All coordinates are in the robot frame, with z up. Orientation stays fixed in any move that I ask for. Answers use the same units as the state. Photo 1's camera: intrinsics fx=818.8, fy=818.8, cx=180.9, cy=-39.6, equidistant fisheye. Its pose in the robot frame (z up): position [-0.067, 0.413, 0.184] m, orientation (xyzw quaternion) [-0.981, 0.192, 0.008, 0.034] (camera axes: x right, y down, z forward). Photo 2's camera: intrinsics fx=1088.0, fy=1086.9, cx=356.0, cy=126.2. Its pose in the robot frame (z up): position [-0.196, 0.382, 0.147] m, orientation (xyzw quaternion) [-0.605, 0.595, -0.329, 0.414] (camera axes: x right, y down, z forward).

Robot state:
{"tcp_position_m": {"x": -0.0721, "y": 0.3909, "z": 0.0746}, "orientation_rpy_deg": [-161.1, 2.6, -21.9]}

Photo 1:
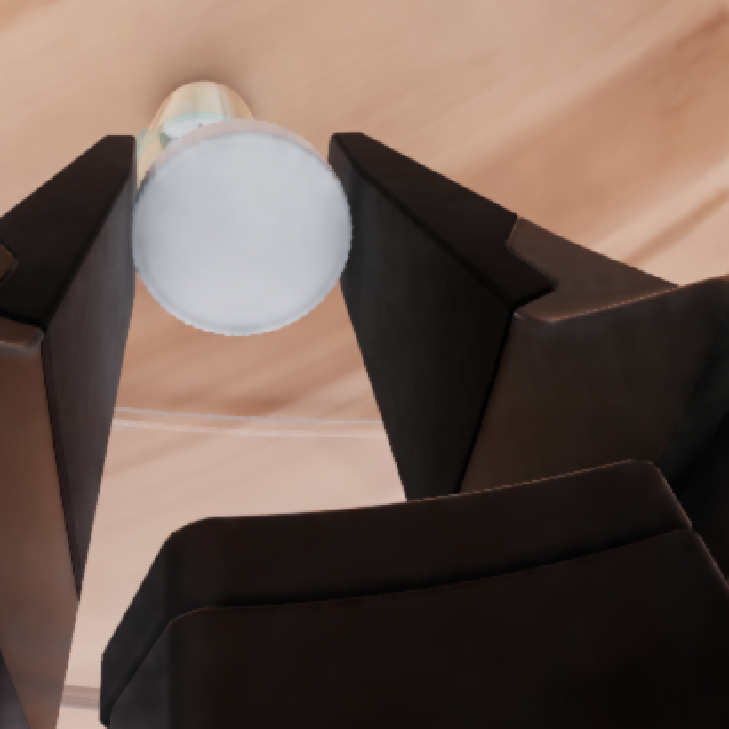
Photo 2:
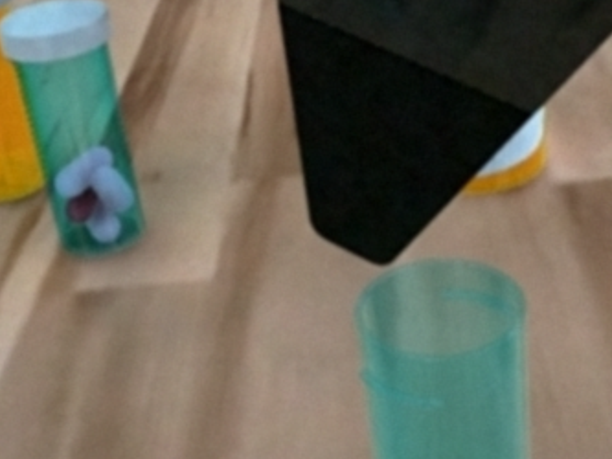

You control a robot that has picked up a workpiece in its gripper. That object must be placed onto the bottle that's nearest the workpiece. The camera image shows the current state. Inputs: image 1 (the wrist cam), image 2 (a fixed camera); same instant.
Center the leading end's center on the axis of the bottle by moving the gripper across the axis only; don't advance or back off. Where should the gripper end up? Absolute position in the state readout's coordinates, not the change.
{"x": -0.0765, "y": 0.3919, "z": 0.0746}
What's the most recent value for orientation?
[-161.1, 2.6, -21.9]
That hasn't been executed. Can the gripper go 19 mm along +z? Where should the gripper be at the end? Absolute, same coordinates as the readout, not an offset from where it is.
{"x": -0.0721, "y": 0.3909, "z": 0.0936}
